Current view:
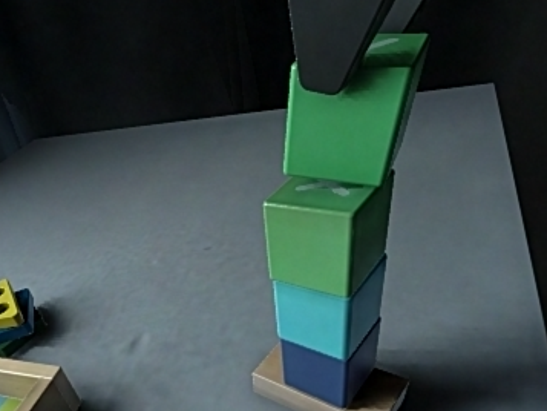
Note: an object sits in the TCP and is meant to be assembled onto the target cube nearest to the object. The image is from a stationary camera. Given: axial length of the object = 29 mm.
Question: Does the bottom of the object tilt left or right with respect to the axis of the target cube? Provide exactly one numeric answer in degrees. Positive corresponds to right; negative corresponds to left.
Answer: -7
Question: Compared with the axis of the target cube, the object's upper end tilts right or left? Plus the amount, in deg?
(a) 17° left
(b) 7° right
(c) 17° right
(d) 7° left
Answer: b
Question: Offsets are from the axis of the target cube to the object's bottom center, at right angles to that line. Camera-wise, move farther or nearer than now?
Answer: Nearer
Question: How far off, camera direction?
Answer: 10.2 mm too far from the camera.
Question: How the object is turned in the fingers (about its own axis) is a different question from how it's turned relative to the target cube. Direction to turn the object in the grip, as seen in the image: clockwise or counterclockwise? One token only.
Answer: clockwise
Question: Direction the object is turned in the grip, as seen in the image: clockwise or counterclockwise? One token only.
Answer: counterclockwise
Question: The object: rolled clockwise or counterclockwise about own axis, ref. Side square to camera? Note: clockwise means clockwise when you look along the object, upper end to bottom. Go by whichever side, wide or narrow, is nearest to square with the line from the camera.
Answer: Clockwise
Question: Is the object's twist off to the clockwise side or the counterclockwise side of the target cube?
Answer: counterclockwise
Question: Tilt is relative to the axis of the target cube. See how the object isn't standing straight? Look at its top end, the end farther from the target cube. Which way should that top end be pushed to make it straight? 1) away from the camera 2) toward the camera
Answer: 1
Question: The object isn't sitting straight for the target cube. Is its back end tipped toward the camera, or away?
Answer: Toward
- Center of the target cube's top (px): (327, 184)
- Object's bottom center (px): (342, 160)
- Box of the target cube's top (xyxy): [260, 160, 397, 214]
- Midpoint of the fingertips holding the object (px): (349, 74)
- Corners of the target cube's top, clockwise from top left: (260, 202), (306, 160), (397, 166), (354, 214)
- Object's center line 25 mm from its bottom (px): (359, 67)
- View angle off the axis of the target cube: 65°
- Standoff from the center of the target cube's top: 2.6 mm
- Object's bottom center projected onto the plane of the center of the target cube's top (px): (342, 168)
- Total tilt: 8°
